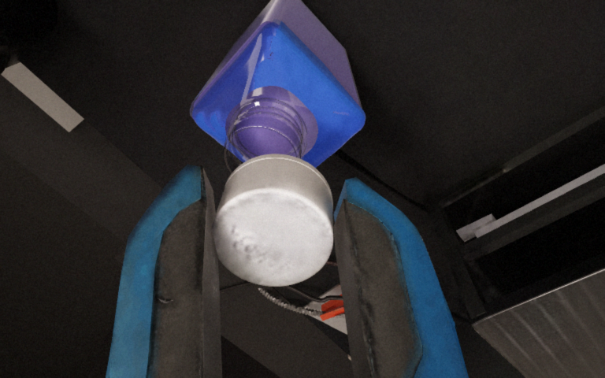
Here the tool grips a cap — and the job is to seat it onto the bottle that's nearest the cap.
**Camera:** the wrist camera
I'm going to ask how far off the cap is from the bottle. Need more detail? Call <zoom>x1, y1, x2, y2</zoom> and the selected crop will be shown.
<zoom>180, 100, 390, 310</zoom>
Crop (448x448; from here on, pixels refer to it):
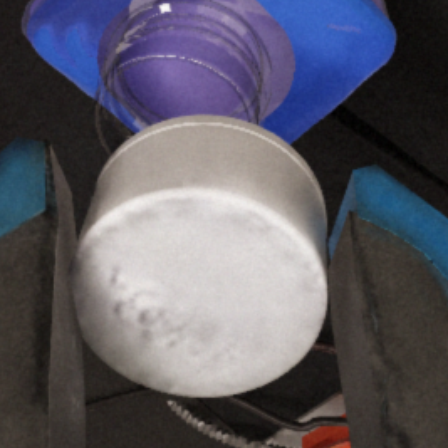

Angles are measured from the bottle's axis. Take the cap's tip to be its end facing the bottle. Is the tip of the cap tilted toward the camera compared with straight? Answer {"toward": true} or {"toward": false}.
{"toward": false}

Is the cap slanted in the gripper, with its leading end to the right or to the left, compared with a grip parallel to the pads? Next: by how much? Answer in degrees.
5° right

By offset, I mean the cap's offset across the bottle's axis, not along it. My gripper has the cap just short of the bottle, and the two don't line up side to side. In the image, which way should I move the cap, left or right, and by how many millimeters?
Left, 9 mm

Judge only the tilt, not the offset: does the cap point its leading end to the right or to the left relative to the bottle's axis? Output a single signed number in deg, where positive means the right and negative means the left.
+1

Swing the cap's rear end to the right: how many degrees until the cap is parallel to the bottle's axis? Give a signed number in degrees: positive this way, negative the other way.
+1
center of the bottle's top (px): (174, 128)
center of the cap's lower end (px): (209, 221)
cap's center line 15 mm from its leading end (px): (201, 271)
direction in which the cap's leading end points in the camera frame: [0.02, -0.49, 0.87]
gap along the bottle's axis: 29 mm
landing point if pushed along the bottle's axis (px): (220, 134)
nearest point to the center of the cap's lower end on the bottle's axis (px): (155, 213)
